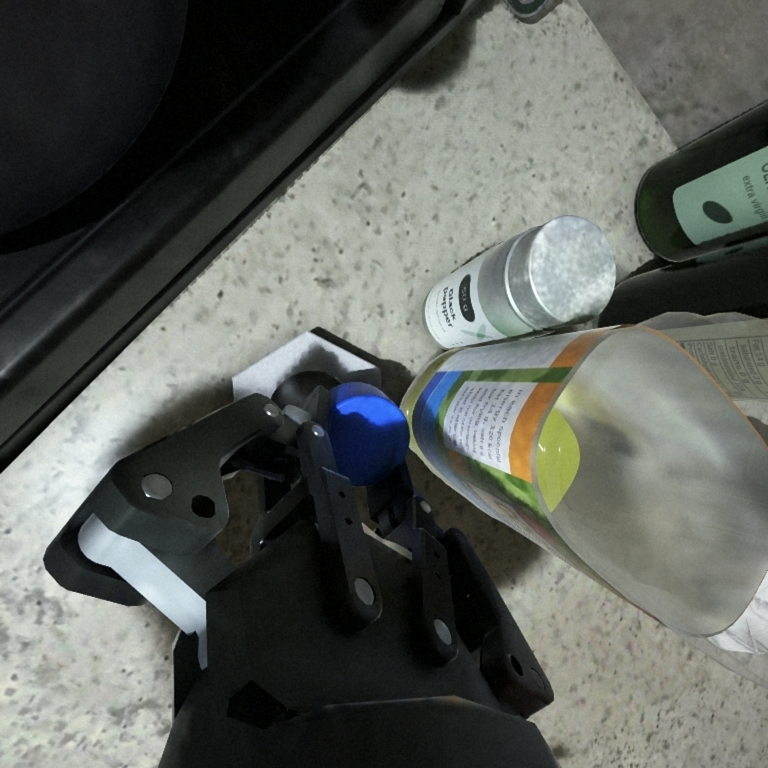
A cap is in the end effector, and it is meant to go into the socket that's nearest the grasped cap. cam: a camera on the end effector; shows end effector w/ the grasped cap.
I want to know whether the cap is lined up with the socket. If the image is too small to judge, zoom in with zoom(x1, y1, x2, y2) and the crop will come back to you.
zoom(250, 290, 510, 550)
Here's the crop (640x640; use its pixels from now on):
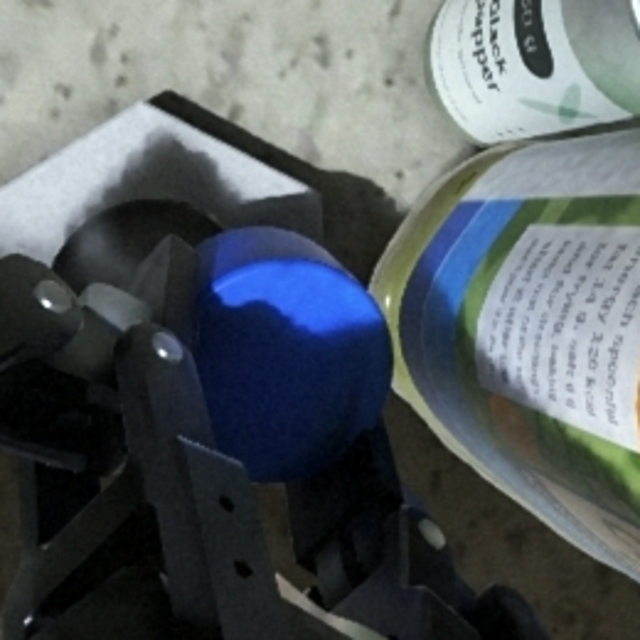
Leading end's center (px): [253, 327]
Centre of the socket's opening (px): [156, 307]
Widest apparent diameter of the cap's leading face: 212 px
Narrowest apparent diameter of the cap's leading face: 194 px
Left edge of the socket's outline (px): [41, 310]
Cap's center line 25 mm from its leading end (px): [281, 375]
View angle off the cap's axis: 23 degrees
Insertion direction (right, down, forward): [-0.28, -0.02, 0.96]
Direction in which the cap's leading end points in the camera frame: [-0.27, -0.24, 0.93]
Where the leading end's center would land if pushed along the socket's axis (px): [236, 316]
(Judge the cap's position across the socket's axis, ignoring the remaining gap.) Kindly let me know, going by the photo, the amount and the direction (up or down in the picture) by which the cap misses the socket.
Down, 2.7 mm
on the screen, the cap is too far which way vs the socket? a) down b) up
a
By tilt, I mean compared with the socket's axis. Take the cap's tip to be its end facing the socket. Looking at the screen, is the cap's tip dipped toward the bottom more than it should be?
No
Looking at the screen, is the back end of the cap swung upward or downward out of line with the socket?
downward
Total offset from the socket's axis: 17.6 mm
